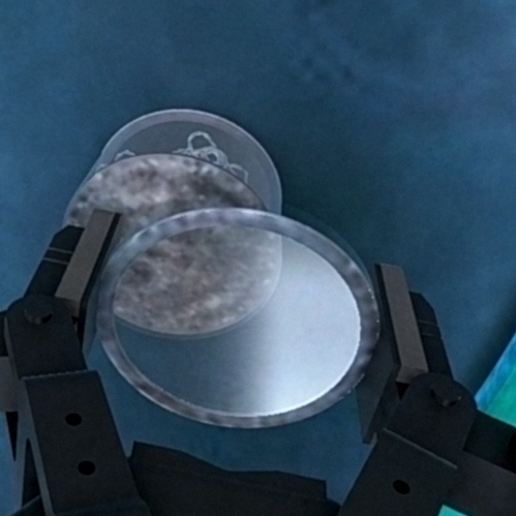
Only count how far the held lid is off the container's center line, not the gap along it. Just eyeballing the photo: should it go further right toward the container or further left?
It should go further left.
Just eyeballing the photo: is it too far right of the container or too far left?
It's too far right.
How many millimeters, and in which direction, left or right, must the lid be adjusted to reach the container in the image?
18.3 mm, left
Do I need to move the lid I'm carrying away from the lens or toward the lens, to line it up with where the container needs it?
I need to move it away from the lens.
